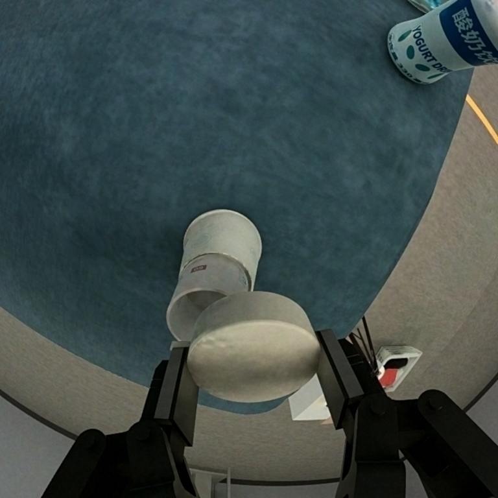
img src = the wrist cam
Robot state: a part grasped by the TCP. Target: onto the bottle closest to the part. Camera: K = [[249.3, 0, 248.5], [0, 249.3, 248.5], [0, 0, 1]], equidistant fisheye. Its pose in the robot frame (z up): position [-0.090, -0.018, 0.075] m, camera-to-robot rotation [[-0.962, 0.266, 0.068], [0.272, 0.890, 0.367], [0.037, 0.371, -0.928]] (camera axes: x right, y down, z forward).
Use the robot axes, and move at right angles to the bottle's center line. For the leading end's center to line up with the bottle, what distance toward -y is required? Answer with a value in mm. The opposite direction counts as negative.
-6
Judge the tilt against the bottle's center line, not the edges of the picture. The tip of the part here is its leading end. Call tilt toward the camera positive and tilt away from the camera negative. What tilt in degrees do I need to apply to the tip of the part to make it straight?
-3.7°
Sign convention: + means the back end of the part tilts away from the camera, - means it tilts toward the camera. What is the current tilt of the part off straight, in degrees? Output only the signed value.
+3.7
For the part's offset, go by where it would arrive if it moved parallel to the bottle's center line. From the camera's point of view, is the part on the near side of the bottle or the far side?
The near side.
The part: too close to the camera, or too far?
Too close
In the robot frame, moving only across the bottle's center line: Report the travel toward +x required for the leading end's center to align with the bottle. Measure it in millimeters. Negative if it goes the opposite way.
27
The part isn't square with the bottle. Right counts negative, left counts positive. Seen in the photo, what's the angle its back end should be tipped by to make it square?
1.7°
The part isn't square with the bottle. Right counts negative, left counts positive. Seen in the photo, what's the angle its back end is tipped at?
-1.7°
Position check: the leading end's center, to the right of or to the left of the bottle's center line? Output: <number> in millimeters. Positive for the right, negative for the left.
23
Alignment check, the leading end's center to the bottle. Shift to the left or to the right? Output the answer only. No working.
Left
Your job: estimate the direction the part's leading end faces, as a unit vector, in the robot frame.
[0.00, -0.07, -1.00]
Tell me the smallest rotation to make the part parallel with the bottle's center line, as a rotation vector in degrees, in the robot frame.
[4, 0, 0]
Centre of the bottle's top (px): [207, 323]
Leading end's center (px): [252, 337]
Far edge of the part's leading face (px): [247, 371]
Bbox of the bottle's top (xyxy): [166, 287, 249, 352]
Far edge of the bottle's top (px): [207, 353]
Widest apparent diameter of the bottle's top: 85 px
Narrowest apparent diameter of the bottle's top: 65 px
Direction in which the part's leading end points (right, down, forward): [-0.06, -0.43, 0.90]
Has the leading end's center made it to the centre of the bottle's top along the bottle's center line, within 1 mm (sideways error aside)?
No
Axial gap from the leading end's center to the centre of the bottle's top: 27 mm
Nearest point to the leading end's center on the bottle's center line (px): [202, 357]
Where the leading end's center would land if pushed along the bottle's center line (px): [249, 304]
